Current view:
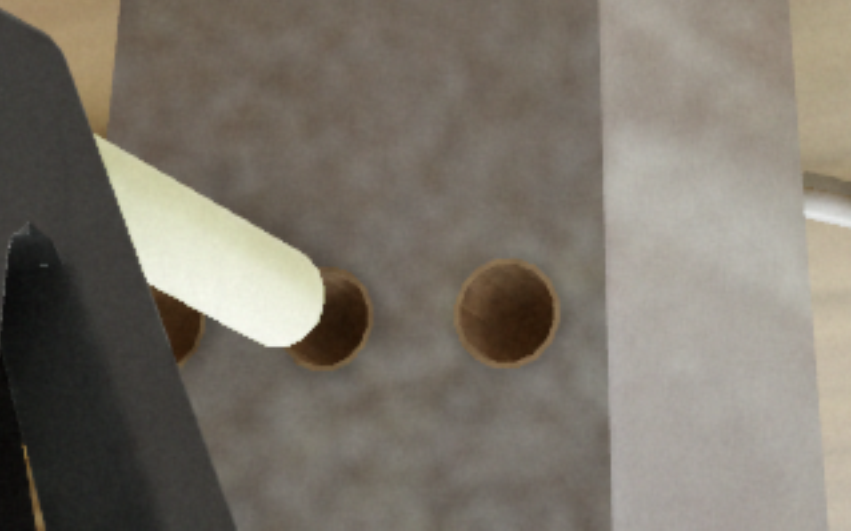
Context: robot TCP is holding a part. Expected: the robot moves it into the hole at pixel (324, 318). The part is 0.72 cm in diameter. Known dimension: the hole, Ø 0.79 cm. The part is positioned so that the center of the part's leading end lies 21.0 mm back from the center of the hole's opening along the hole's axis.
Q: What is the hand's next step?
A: Move the part 10.0 mm away from the camera. Then slide it straight in.

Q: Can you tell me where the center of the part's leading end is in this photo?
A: [294, 305]

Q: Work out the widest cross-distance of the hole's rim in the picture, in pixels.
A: 95 px

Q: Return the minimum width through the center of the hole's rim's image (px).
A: 83 px

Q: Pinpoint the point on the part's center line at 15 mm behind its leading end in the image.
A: [186, 245]

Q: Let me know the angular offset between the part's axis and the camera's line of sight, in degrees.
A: 33.7°

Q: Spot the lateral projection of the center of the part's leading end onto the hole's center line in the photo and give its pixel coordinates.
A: [200, 241]

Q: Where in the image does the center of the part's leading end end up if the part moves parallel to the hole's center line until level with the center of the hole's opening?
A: [416, 381]
